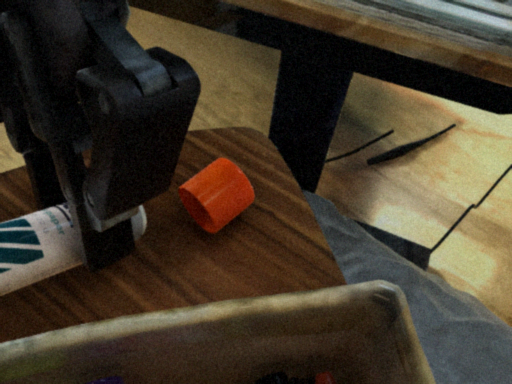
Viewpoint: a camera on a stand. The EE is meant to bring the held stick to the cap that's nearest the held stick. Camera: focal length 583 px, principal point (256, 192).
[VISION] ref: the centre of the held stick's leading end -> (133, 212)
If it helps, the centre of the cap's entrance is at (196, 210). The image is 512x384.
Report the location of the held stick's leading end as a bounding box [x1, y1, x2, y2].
[120, 188, 148, 235]

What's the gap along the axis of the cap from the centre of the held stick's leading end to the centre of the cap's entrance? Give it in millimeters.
22.7 mm

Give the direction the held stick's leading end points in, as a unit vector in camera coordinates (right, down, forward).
[0.72, -0.28, 0.64]

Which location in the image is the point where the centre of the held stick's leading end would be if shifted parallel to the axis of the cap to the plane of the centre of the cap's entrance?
(172, 183)

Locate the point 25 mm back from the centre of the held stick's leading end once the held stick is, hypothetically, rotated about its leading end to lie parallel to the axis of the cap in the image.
(88, 246)

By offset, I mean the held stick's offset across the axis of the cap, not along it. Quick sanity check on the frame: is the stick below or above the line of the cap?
Above

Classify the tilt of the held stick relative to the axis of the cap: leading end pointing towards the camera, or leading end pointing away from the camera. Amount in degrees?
19° away

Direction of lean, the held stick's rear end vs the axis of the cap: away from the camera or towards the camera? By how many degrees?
19° towards

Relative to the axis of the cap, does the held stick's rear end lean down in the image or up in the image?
Up

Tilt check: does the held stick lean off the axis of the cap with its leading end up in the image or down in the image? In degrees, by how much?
15° down

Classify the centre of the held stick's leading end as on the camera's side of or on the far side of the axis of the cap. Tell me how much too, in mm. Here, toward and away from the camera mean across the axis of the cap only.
4.3 mm to the far side

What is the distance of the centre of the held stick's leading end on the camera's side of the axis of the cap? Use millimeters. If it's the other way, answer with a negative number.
-4.3

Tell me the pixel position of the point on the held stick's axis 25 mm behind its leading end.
(84, 229)

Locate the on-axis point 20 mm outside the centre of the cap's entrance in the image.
(163, 237)
